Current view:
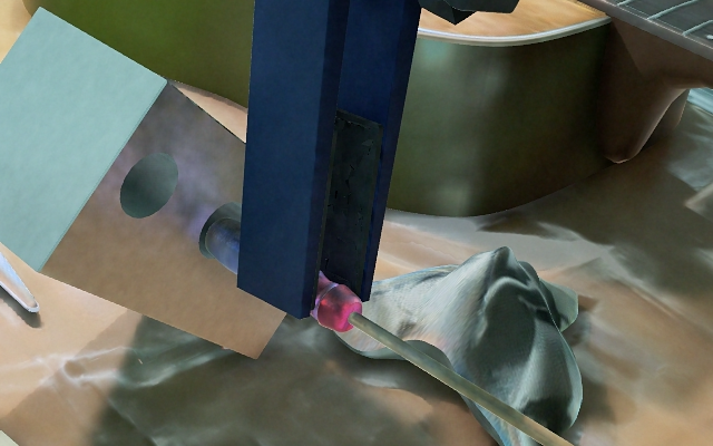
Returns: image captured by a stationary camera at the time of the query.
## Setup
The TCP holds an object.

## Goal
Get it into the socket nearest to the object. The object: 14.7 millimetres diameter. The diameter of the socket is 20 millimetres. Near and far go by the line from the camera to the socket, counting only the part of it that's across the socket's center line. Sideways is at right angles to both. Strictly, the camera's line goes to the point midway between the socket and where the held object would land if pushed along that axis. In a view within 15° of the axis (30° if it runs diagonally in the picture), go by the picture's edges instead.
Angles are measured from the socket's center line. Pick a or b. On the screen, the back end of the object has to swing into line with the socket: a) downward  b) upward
a
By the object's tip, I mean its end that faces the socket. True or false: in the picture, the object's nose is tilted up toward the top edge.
False
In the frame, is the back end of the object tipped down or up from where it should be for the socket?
up
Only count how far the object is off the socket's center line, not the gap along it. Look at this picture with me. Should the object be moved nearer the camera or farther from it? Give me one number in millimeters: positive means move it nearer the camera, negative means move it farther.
-5 mm
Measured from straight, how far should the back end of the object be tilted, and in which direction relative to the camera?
5.1°, away from the camera
